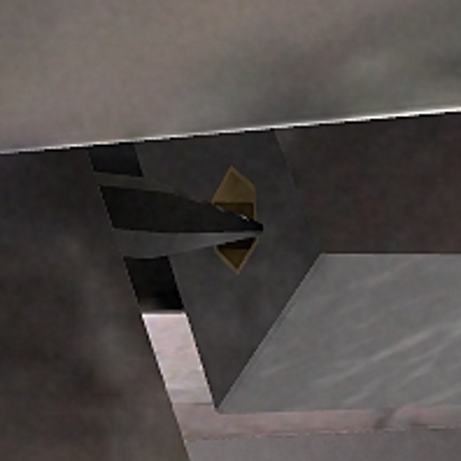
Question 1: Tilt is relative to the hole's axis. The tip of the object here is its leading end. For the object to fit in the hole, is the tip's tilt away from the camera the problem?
Yes

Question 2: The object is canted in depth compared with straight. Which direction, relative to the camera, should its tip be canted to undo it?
Toward the camera

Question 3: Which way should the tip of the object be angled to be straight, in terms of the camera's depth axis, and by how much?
Toward the camera, 11.8°

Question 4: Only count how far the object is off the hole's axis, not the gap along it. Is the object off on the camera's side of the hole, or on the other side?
the camera's side

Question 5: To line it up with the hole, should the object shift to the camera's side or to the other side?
the other side

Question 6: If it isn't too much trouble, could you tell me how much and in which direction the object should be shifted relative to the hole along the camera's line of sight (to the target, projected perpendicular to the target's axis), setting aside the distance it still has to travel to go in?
9.1 mm away from the camera

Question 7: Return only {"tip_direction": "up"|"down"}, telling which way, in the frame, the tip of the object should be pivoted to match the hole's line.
{"tip_direction": "up"}

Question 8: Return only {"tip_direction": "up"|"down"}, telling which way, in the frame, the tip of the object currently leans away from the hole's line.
{"tip_direction": "down"}

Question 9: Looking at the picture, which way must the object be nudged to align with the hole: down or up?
Up

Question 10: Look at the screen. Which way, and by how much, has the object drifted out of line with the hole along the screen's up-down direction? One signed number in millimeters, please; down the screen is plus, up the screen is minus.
+0.9 mm

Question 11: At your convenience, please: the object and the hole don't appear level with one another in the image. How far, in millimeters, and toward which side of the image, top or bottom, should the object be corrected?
Toward the top, 0.9 mm
